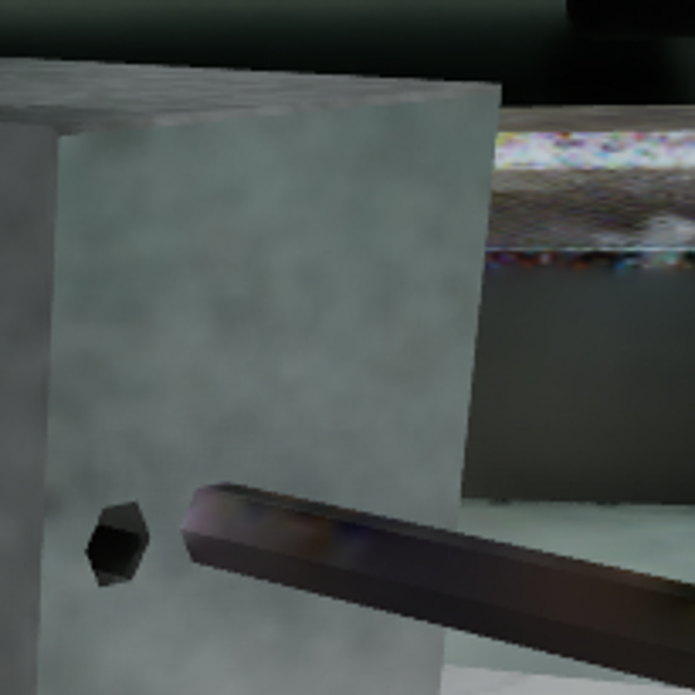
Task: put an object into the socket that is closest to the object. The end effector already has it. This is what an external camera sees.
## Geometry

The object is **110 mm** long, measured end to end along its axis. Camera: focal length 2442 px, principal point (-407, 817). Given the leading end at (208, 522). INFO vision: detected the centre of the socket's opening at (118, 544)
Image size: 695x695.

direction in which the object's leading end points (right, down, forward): [-0.56, -0.27, 0.78]
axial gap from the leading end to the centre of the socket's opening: 8.3 mm
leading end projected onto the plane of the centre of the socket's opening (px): (114, 498)
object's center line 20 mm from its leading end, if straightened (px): (468, 586)

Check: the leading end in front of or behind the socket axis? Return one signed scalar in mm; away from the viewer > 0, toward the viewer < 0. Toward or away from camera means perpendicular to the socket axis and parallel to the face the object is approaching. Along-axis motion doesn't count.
-1.6

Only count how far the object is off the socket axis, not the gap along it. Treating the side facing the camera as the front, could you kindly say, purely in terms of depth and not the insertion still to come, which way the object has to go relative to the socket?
Toward the back
